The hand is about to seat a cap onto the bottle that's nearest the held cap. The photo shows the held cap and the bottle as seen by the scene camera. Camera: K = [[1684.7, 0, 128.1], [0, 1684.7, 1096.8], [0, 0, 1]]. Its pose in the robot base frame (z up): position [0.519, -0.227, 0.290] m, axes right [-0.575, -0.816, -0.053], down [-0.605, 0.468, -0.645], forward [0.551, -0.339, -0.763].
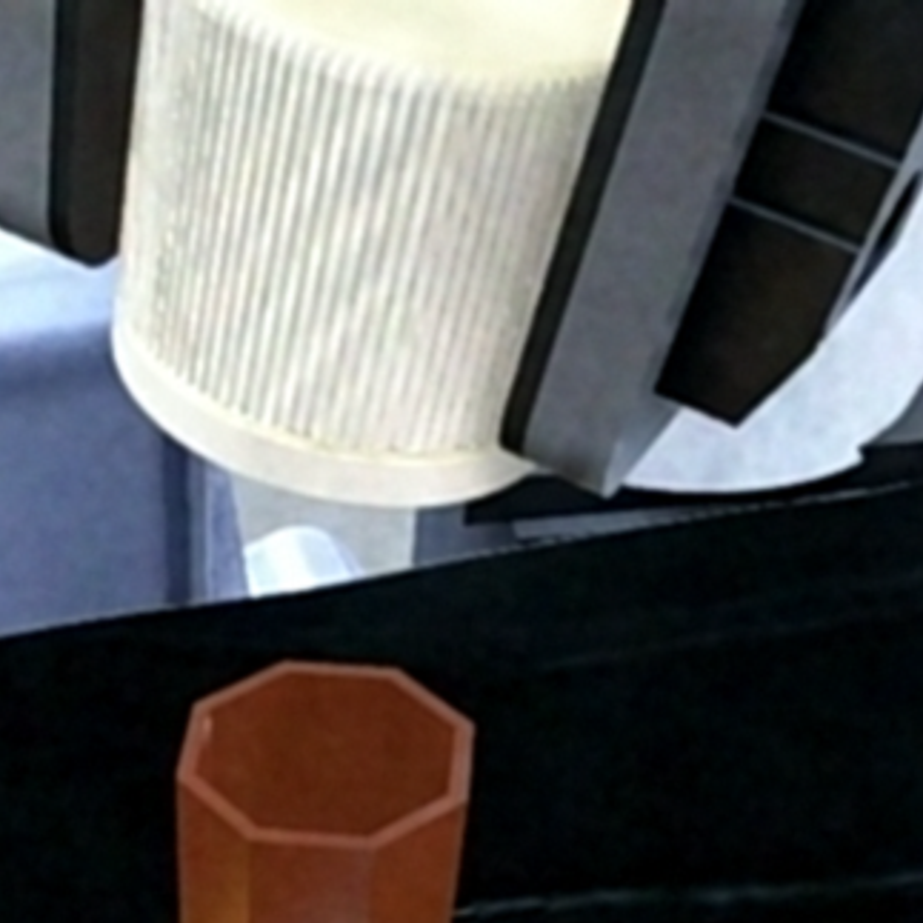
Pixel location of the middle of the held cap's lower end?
x=340, y=371
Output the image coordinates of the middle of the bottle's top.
x=325, y=748
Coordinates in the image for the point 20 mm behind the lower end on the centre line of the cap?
x=410, y=43
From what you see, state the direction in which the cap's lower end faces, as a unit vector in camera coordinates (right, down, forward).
[-0.09, 0.57, 0.82]
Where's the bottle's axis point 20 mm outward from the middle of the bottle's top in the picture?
x=336, y=522
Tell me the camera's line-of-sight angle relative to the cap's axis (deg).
59 degrees
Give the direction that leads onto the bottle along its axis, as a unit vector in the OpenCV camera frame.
[0.05, 0.64, 0.76]
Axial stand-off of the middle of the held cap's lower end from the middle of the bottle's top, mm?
31.1 mm
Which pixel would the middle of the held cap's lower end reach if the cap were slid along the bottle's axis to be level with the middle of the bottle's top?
x=323, y=750
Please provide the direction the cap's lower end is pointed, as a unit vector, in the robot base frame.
[0.16, 0.07, -0.98]
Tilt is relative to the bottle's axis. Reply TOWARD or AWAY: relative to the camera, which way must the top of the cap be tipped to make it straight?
AWAY
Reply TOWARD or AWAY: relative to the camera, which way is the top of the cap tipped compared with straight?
TOWARD
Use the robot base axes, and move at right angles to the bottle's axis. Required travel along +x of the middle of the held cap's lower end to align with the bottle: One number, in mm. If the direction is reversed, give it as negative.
+0.1
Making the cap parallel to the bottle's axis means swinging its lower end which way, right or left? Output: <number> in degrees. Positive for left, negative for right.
-9
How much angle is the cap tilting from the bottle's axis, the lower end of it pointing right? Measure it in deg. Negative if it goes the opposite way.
-9
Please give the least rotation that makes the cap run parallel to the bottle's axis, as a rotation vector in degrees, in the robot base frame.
[-4, 9, 0]
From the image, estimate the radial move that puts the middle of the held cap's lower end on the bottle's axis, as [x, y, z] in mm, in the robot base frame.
[0.1, -0.3, 0.0]
